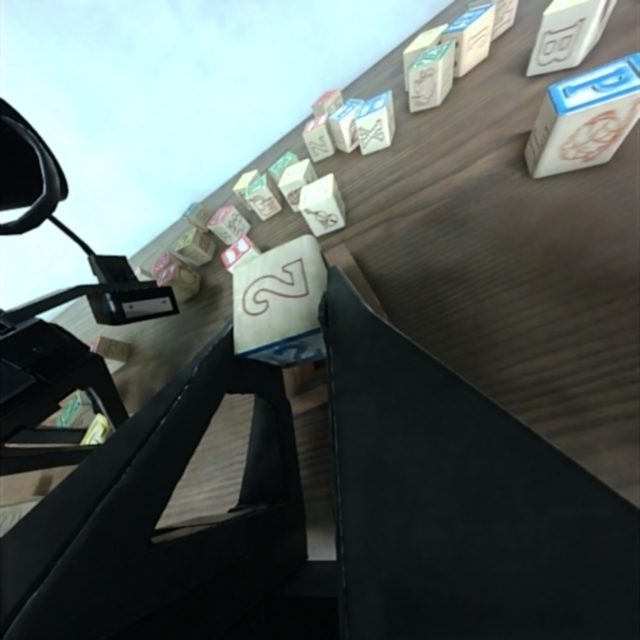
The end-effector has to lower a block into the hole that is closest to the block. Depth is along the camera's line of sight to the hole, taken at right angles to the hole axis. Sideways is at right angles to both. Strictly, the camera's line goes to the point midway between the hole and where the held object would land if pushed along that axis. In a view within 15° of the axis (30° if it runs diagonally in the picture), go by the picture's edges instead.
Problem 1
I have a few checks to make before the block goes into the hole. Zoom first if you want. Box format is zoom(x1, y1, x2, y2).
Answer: zoom(210, 210, 400, 400)
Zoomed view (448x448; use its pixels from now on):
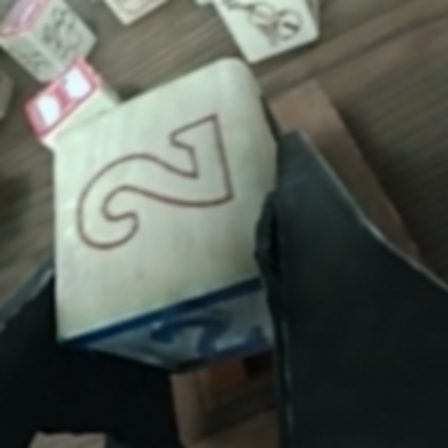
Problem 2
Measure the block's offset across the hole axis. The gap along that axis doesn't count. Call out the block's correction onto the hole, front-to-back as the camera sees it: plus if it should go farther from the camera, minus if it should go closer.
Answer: +4 mm
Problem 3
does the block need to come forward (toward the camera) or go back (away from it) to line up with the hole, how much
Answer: back, 4 mm
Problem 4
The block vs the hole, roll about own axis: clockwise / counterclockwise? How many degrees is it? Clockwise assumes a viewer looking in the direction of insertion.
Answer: 8.0 degrees clockwise
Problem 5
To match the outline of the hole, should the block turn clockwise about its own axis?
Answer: no
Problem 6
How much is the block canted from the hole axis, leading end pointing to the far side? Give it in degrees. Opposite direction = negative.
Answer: +8.6
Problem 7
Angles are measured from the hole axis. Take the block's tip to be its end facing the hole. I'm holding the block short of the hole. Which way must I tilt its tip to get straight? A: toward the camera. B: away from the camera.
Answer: A
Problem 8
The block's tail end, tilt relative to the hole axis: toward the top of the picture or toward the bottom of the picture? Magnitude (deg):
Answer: 0.0 degrees
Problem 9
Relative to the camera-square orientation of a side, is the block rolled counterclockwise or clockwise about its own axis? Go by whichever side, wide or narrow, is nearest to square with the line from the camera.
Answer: clockwise
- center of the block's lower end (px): [240, 270]
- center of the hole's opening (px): [262, 290]
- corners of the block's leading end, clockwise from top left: [159, 224], [298, 172], [343, 330], [178, 376]
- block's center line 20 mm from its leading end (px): [188, 224]
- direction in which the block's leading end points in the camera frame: [0.33, 0.34, 0.88]
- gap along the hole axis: 15 mm
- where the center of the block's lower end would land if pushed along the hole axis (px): [275, 301]
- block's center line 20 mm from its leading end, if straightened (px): [175, 213]
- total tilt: 8.6 degrees
